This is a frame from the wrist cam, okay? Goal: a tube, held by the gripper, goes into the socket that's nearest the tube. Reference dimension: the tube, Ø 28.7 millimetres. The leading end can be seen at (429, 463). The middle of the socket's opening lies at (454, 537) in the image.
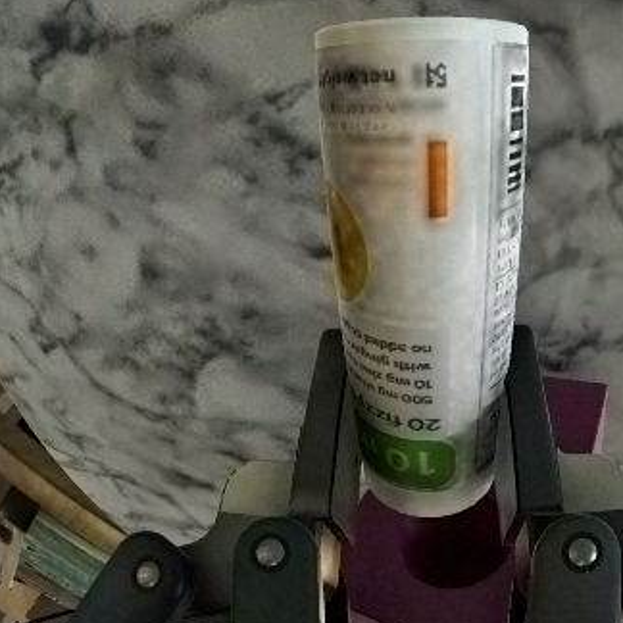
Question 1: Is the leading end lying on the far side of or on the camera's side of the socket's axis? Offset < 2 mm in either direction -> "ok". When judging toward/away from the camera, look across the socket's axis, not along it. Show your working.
Leading end at (429, 463), socket at (454, 537)
Gap along the axis ≈ 32.1 mm
Pushed straight in, it lands at (451, 537)
Its miss has a component of 0.7 px away from the camera
Scale that way ≈ 3.13 px/mm
Offset = 0.7 / 3.13 = 0.2 mm
So: ok

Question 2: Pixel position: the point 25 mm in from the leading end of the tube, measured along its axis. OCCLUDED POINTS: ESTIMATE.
(428, 372)

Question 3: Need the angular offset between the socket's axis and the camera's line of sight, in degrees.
31
